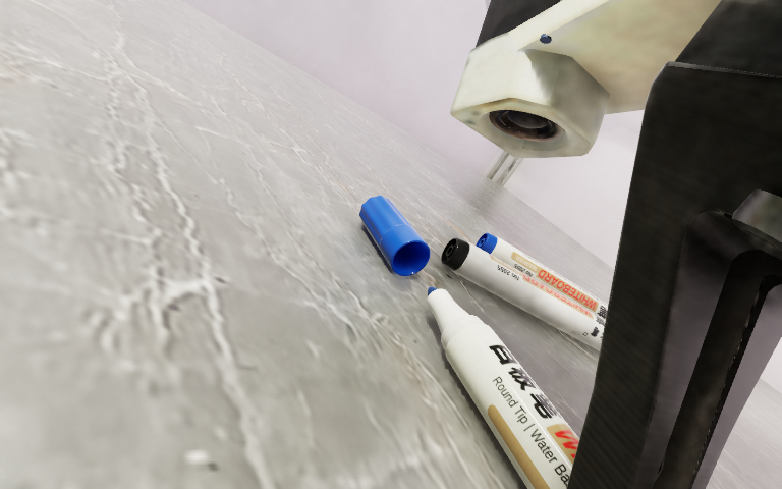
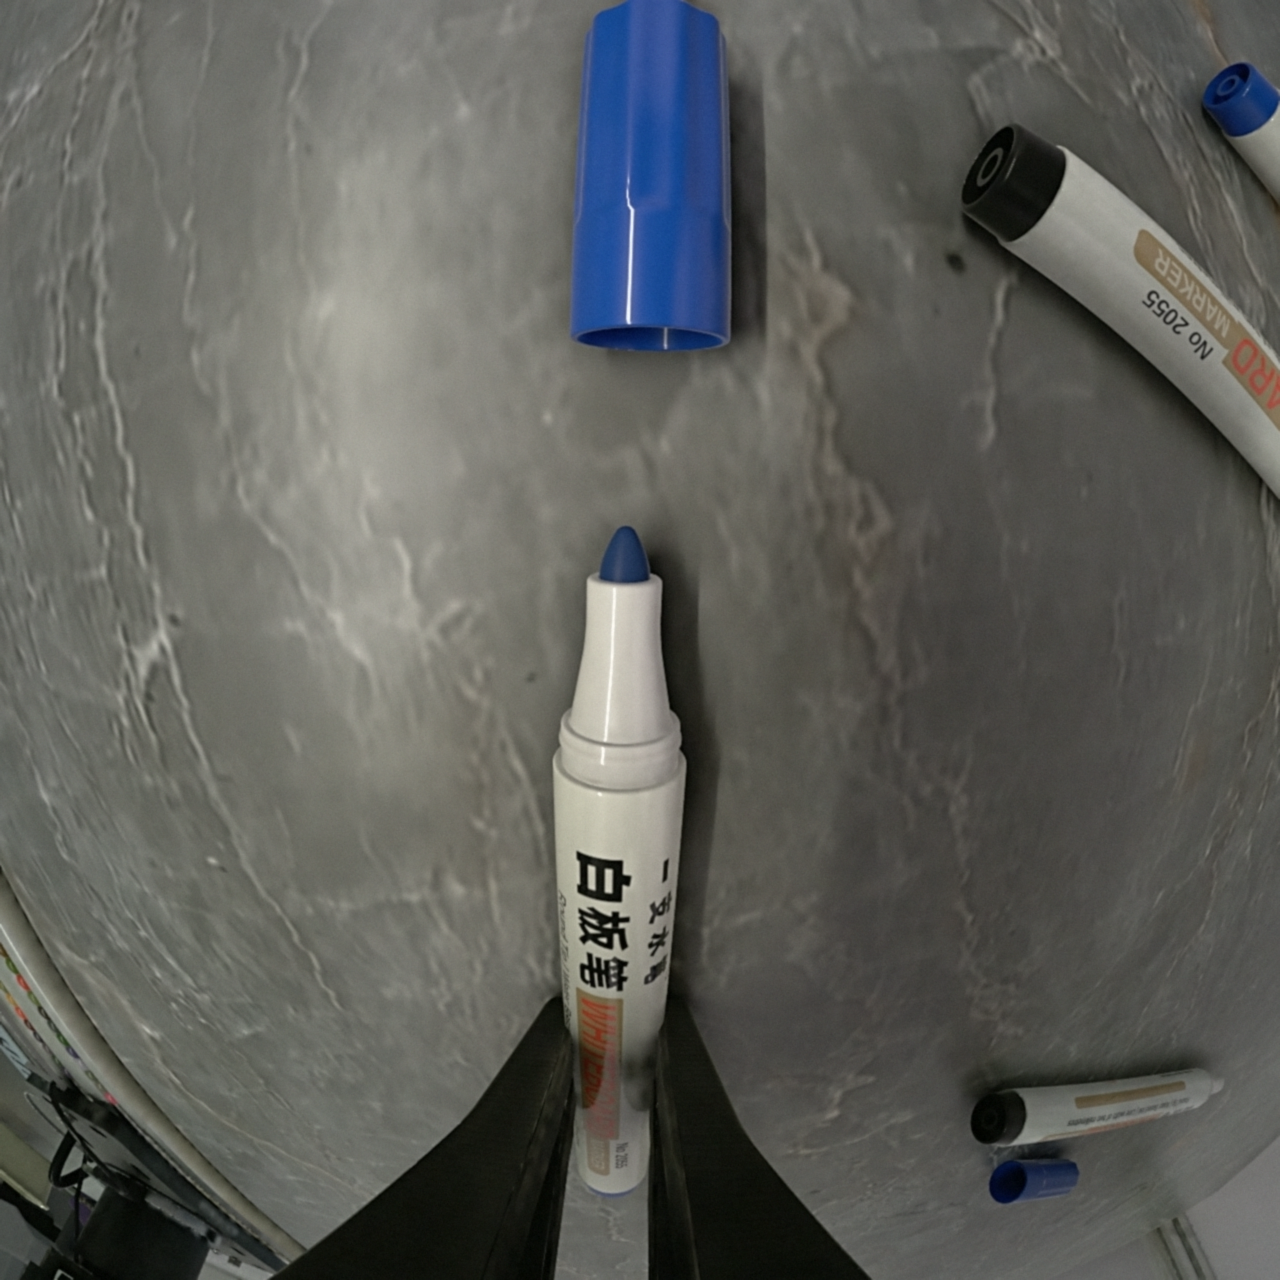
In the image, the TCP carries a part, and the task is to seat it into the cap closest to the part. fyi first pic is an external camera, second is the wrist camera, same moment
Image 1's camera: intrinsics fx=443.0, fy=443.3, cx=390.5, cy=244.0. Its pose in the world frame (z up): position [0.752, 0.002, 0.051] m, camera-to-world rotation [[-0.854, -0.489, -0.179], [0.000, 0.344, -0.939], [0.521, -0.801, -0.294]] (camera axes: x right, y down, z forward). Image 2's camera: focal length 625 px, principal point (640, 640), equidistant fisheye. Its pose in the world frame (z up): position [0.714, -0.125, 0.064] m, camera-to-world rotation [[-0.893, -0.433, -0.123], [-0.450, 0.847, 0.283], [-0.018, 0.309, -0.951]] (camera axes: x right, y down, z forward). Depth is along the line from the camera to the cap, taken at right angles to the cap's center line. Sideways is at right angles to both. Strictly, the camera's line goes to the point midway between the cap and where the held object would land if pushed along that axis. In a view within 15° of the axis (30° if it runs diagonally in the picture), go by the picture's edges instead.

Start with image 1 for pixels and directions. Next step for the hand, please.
It's lined up and straight, so push it straight in.
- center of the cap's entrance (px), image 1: (411, 258)
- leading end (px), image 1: (429, 288)
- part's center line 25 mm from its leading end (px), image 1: (471, 347)
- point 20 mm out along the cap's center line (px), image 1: (438, 296)
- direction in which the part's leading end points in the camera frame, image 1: [-0.35, -0.52, 0.78]
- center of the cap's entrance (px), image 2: (649, 340)
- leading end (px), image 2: (626, 525)
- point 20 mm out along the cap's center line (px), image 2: (645, 559)
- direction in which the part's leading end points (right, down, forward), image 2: [0.04, -0.95, -0.31]
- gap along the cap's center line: 16.9 mm
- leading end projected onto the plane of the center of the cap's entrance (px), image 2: (629, 339)
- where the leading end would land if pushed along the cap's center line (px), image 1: (407, 256)

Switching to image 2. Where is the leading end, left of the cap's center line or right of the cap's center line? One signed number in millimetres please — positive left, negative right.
1.8

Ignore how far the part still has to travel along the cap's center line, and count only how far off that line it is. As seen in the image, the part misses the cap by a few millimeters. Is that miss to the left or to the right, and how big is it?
To the left, 1.8 mm
